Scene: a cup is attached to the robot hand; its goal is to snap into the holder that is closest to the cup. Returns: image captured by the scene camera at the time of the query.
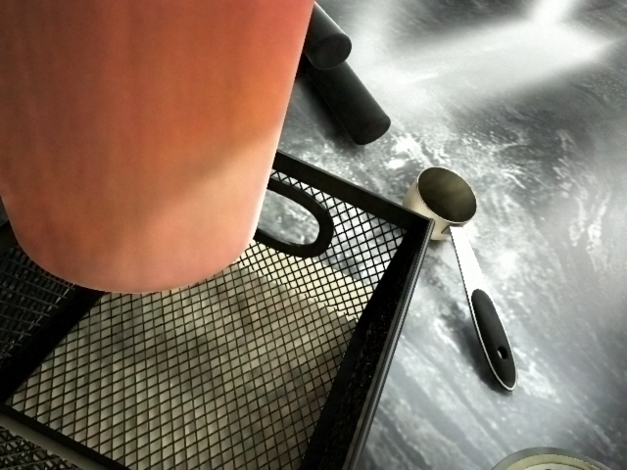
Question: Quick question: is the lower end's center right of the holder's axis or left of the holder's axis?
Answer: Left
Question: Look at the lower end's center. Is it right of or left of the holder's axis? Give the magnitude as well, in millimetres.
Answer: Left, 20.6 mm
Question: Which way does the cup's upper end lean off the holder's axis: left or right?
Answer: Left
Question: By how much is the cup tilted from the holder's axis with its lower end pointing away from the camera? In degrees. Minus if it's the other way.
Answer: -7
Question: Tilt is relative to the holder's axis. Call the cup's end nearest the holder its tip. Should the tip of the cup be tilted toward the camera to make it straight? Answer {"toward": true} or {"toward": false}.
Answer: {"toward": false}
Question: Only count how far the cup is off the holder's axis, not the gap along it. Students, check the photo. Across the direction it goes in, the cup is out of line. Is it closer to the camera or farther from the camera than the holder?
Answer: Farther
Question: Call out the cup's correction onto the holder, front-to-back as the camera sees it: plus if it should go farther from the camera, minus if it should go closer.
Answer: -7.4 mm
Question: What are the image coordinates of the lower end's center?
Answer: (141, 218)
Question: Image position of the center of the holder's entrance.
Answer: (219, 265)
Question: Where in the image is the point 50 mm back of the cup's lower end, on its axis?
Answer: (136, 15)
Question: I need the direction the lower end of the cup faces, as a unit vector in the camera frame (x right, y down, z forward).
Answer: [-0.16, 0.78, 0.61]
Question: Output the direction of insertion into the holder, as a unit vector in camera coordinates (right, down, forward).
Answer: [-0.26, 0.68, 0.68]
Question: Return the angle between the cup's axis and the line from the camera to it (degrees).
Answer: 53°
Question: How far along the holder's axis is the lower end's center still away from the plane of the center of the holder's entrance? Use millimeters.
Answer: 5.1 mm
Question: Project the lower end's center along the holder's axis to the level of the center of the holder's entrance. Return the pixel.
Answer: (140, 232)
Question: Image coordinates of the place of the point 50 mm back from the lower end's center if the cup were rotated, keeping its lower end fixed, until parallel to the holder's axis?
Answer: (157, 32)
